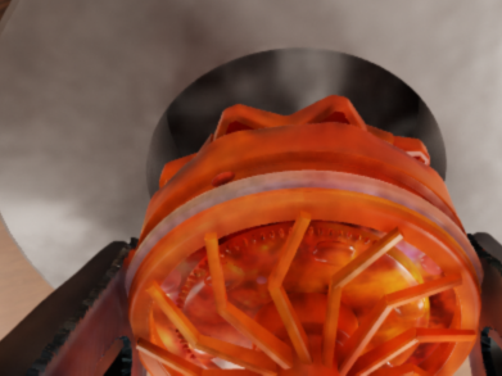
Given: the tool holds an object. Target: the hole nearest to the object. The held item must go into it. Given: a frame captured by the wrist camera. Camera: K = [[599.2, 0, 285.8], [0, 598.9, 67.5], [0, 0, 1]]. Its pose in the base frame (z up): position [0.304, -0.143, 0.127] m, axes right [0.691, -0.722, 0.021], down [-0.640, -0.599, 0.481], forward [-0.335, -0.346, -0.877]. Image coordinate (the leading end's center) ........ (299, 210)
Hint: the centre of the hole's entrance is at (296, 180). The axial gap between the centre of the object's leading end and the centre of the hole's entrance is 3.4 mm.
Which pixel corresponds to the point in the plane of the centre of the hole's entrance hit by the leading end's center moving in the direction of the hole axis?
(298, 197)
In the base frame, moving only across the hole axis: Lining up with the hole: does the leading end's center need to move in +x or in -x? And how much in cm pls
0.25 cm +x
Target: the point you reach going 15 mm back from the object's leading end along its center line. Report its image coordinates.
(302, 279)
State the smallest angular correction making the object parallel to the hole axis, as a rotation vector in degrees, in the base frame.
[-1, 1, 0]
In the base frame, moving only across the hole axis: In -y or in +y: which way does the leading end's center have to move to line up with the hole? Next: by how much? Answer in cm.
0.29 cm +y
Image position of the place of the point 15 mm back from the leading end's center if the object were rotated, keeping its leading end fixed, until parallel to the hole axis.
(303, 277)
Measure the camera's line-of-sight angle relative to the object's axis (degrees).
44
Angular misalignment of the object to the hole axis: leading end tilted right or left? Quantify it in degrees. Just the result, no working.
0 degrees
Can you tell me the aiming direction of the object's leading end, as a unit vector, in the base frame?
[0.02, 0.01, -1.00]
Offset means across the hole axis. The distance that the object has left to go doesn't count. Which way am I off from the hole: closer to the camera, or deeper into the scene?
Deeper into the scene.
